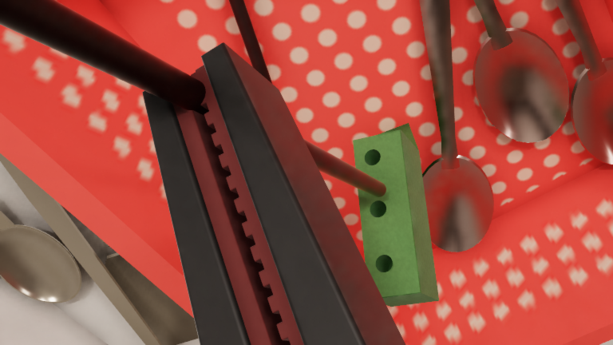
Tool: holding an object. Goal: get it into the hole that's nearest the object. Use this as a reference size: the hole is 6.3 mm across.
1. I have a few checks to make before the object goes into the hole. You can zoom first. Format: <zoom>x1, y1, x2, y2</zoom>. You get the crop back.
<zoom>350, 150, 450, 250</zoom>
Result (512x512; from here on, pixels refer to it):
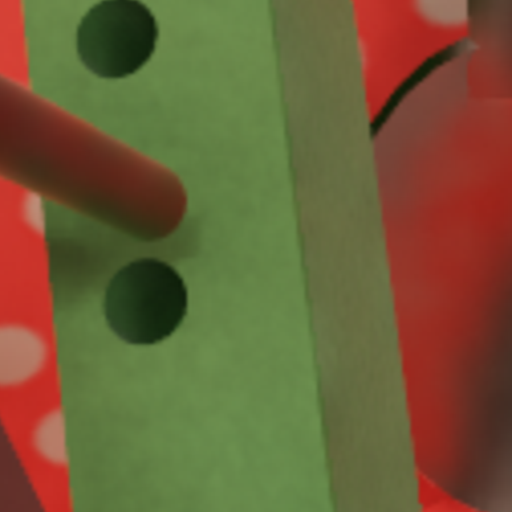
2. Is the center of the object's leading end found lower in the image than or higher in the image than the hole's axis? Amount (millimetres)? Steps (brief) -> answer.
Leading end at (149, 202), hole at (145, 302)
Gap along the axis ≈ 13.7 mm
Pushed straight in, it lands at (208, 250)
Its miss has a component of 44.7 px toward the top of the picture
Scale that way ≈ 13.57 px/mm
Offset = 44.7 / 13.57 = 3.3 mm
Final answer: higher, 3.3 mm
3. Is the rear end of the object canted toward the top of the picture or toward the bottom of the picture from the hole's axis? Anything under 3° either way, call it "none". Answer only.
down
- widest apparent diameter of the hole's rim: 88 px
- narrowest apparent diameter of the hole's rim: 81 px
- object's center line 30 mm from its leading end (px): (26, 139)
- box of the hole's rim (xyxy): [103, 259, 187, 345]
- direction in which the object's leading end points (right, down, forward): [0.35, 0.15, 0.93]
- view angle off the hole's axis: 22°
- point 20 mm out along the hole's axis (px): (52, 235)
